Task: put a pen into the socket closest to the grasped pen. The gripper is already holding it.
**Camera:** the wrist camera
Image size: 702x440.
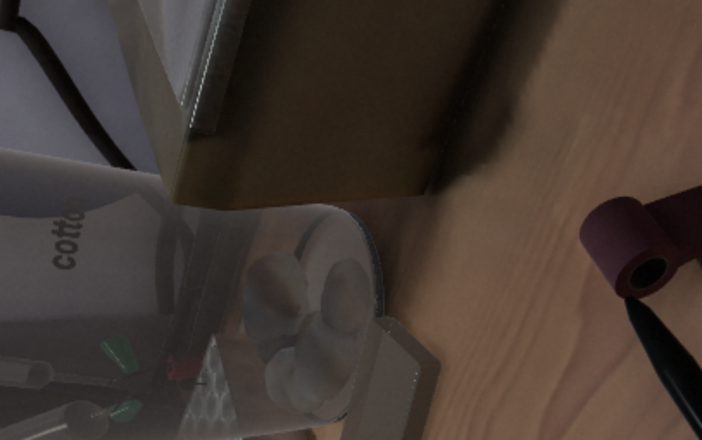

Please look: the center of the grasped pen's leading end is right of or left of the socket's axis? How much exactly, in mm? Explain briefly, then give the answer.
Leading end at (627, 297), socket at (648, 273)
Gap along the axis ≈ 4.8 mm
Pushed straight in, it lands at (617, 282)
Its miss has a component of 30.4 px left
Scale that way ≈ 4.5 px/mm
Offset = 30.4 / 4.5 = 6.8 mm
=> left, 6.8 mm
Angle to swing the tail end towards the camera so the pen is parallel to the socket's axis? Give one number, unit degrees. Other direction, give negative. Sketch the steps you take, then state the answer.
Leading end at (627, 297)
20 mm back along its center line: (677, 368)
If it were straight, that would be at (675, 365)
The difference has a component of 3.3 px away from the camera
At about 2.06 px/mm, that's 3.3 / 2.06 = 1.6 mm
Its tail end leans asin(1.6 / 20) = 5° that way, so its leading end points towards the camera
=> 5
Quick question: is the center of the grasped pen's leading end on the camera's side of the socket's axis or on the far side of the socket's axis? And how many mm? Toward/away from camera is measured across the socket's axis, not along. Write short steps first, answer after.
Leading end at (627, 297), socket at (648, 273)
Gap along the axis ≈ 4.8 mm
Pushed straight in, it lands at (617, 282)
Its miss has a component of 10.8 px towards the camera
Scale that way ≈ 2.49 px/mm
Offset = 10.8 / 2.49 = 4.3 mm
=> camera's side, 4.3 mm
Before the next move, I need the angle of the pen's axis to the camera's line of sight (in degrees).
62°
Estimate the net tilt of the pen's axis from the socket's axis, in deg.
5°
